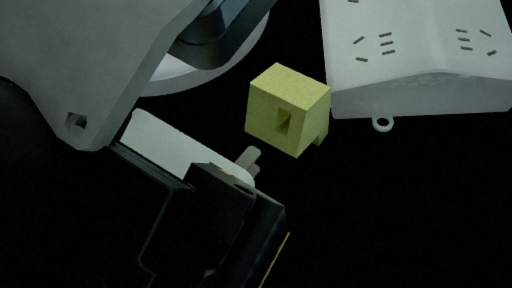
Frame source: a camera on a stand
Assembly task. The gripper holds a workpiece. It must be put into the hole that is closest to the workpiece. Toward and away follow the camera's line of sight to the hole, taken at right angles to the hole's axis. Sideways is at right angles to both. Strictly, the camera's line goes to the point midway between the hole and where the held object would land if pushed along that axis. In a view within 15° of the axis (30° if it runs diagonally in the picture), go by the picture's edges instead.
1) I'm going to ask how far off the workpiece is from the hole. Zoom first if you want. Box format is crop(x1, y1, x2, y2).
crop(220, 80, 320, 180)
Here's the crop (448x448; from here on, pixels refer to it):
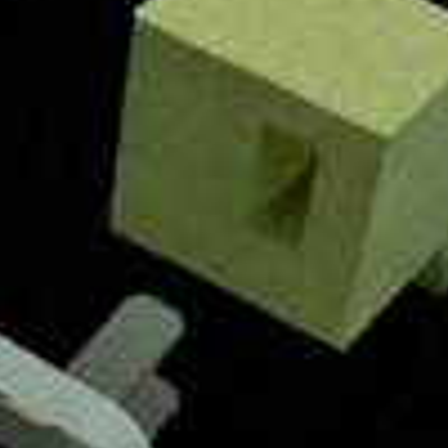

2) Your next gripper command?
Swing the workpiece's tail end 5.4° up in the image and 10.5° towards the camera, pivoting on its leading end. Roll it 2.6° counterclockwise, as seen from its tail end. Move the workpiece 3.3 mm up in the image and 2.9 mm away from the camera. Then push it straight in.

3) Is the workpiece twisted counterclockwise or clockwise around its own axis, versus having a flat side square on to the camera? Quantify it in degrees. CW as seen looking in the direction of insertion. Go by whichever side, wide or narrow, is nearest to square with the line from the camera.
Counterclockwise, 20.5°

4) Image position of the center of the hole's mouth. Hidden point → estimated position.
[281, 188]

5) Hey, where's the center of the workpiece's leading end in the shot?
[160, 345]

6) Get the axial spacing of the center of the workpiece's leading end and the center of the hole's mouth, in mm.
30.4 mm

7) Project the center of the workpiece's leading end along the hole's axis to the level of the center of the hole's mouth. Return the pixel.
[316, 197]

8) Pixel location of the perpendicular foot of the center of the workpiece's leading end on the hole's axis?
[124, 334]

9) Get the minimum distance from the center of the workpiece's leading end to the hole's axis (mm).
4.4 mm
